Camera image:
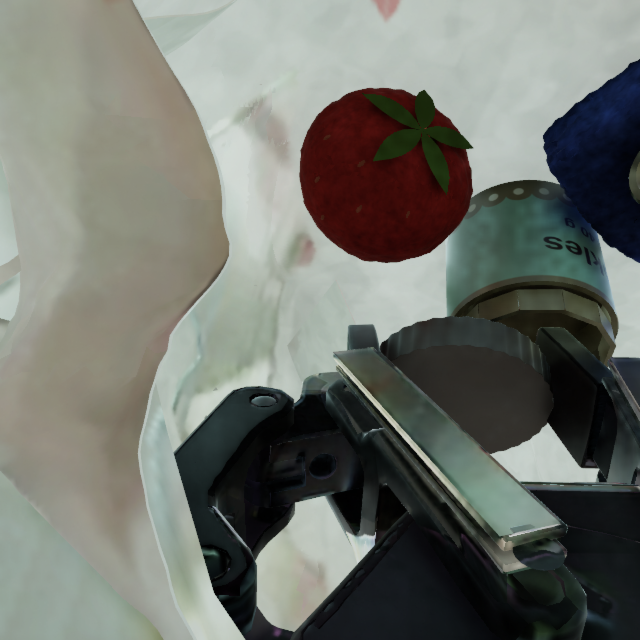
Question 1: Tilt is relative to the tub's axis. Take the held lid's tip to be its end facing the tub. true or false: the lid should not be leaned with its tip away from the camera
true
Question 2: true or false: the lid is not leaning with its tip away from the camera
false
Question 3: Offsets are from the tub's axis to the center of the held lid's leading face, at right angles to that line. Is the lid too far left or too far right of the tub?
left
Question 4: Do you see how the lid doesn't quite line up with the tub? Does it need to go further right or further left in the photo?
It needs to go further right.
